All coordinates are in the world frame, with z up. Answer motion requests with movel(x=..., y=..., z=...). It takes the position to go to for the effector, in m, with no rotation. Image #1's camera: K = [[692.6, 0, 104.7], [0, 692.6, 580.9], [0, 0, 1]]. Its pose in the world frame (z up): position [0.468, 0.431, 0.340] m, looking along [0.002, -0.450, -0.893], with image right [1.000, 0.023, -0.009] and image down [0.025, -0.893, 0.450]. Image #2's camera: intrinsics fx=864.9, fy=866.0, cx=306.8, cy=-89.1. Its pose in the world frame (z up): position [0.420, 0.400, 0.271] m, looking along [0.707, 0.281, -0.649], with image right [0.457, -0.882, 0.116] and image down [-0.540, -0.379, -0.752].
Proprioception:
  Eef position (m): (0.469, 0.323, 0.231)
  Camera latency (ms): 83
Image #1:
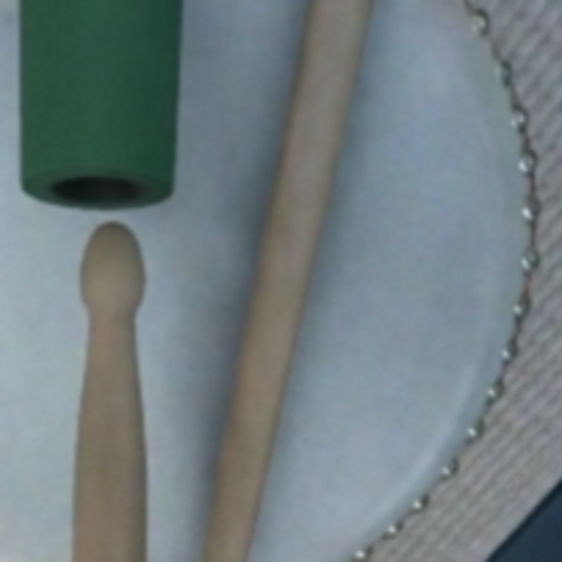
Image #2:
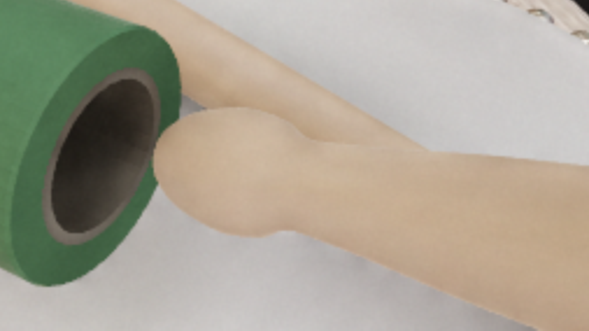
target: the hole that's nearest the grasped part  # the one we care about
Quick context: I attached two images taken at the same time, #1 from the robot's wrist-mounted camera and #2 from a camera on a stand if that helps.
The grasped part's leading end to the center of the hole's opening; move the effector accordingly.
movel(x=0.466, y=0.329, z=0.230)
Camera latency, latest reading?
83 ms
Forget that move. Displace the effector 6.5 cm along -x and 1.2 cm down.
movel(x=0.404, y=0.323, z=0.219)
